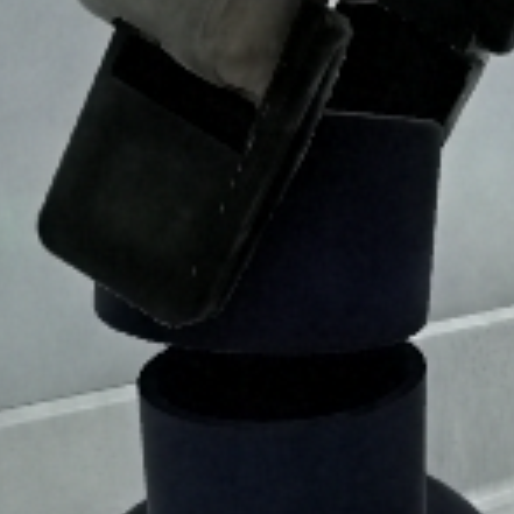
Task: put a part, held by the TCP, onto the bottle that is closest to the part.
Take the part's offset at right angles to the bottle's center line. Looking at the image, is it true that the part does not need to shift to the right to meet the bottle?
No
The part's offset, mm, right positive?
-2.1 mm
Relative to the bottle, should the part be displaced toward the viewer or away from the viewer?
Toward the viewer
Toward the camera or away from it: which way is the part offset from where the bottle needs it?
Away
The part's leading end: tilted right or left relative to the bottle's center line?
left
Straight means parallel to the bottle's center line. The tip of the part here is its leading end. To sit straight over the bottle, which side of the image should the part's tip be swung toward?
Right
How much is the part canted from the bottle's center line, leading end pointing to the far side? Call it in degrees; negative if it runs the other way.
-6
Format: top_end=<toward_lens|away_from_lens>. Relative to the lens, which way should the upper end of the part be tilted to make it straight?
top_end=toward_lens
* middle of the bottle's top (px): [286, 366]
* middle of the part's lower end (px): [267, 315]
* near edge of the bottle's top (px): [289, 428]
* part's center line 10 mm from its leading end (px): [271, 240]
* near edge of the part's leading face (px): [269, 357]
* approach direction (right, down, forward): [-0.03, 0.96, 0.26]
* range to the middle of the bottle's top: 12.9 cm
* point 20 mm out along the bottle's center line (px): [280, 217]
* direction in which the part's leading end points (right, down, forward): [-0.09, 0.99, 0.13]
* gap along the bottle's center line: 0.0057 m
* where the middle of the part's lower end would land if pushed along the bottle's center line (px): [269, 355]
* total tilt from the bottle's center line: 8°
